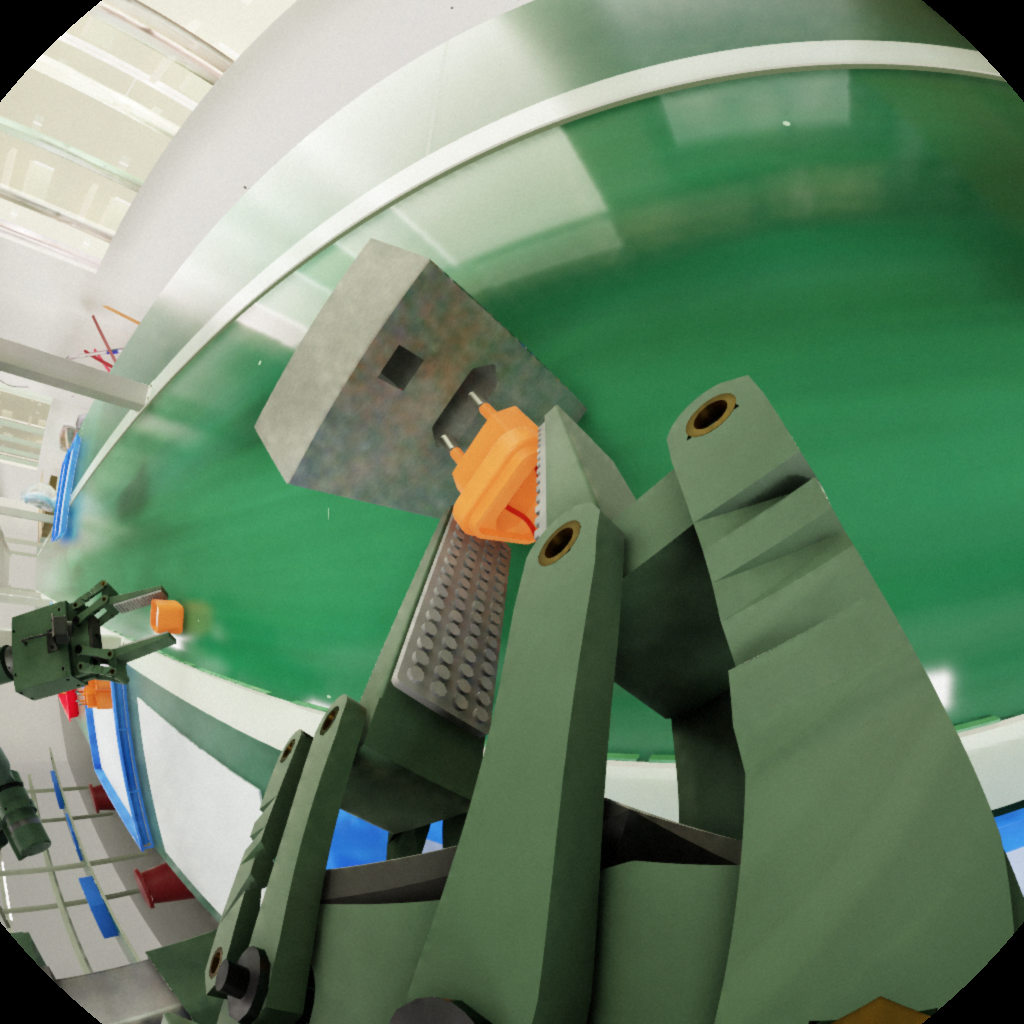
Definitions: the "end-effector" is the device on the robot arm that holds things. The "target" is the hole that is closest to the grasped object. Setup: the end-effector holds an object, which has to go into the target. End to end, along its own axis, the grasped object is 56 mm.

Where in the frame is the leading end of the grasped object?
(457, 416)

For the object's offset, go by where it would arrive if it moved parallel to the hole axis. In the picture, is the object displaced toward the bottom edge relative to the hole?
Yes

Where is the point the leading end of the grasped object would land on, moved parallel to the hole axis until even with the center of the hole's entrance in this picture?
(453, 413)

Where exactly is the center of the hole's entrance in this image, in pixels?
(465, 405)

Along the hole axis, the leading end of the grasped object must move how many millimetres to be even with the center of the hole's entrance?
2.3 mm

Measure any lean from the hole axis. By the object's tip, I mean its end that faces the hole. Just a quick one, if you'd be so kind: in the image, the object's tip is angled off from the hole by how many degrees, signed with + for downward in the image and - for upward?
-6.6°

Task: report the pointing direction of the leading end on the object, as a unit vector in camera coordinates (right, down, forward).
[-0.52, -0.64, 0.56]

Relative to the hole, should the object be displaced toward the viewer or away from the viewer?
Away from the viewer

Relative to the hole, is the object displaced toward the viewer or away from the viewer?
Toward the viewer

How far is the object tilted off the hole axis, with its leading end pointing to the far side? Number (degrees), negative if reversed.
7.3

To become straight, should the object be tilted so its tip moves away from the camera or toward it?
It should be tilted so its tip moves toward the camera.

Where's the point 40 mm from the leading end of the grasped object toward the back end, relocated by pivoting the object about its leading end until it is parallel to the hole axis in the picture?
(539, 482)

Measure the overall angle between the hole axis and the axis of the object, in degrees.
9.9 degrees
